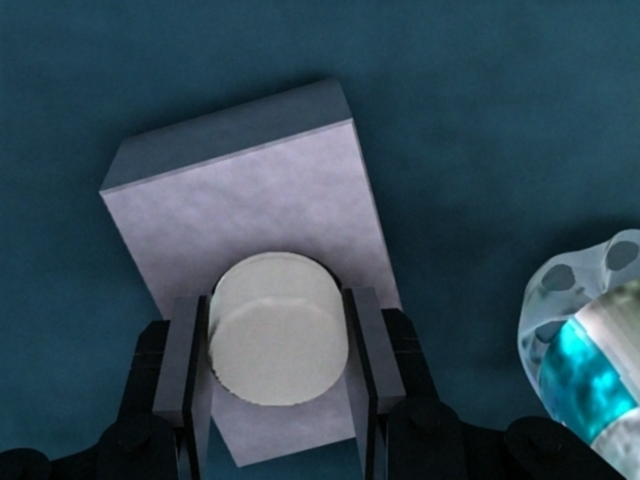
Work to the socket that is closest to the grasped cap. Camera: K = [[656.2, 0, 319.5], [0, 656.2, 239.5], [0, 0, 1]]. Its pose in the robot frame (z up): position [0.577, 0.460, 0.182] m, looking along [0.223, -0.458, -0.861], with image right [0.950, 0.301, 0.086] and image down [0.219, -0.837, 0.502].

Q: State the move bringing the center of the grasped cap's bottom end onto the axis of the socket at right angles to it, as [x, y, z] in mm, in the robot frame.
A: [0.9, -1.9, 0.0]

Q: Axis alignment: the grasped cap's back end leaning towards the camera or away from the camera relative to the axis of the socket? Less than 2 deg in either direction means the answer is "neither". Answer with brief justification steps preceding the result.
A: If it were straight, the grasped cap would be seen about 36° from end-on
It's seen about 36° from end-on
Its back end leans 36 - 36 = 0°
=> neither

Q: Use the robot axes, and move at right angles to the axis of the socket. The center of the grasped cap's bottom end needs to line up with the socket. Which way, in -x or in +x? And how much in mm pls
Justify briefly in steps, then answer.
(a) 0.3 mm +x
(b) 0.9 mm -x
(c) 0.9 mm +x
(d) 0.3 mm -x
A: Move right ≈ 0.3 mm, along [0.95, 0.31, 0.00]
Move away from the camera ≈ 2.1 mm, along [0.31, -0.95, 0.00]
x: 0.3 × 0.95 + 2.1 × 0.31 = 0.9 mm
=> c

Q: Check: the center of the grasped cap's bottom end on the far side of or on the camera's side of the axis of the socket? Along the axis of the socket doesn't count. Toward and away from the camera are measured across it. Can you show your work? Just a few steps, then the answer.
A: Leading end at (276, 305), socket at (278, 310)
Gap along the axis ≈ 0.6 mm
Pushed straight in, it lands at (276, 303)
Its miss has a component of 7.1 px towards the camera
Scale that way ≈ 3.42 px/mm
Offset = 7.1 / 3.42 = 2.1 mm
=> Camera's side

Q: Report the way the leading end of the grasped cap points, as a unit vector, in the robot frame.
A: [0.01, 0.00, -1.00]

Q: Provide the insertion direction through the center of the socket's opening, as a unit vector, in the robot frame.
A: [0.00, 0.00, -1.00]

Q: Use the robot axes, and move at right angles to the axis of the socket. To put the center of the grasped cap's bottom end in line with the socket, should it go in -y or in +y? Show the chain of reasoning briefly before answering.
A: Move right ≈ 0.3 mm, along [0.95, 0.31, 0.00]
Move away from the camera ≈ 2.1 mm, along [0.31, -0.95, 0.00]
y: 0.3 × 0.31 + 2.1 × -0.95 = -1.9 mm
=> -y
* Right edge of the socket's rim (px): (347, 306)
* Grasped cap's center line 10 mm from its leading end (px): (277, 331)
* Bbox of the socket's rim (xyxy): [208, 251, 347, 364]
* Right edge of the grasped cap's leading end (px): (340, 301)
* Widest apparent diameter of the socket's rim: 139 px
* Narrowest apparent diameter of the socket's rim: 112 px
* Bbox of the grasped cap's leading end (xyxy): [212, 250, 339, 354]
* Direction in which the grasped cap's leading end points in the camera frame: [-0.08, -0.50, 0.86]
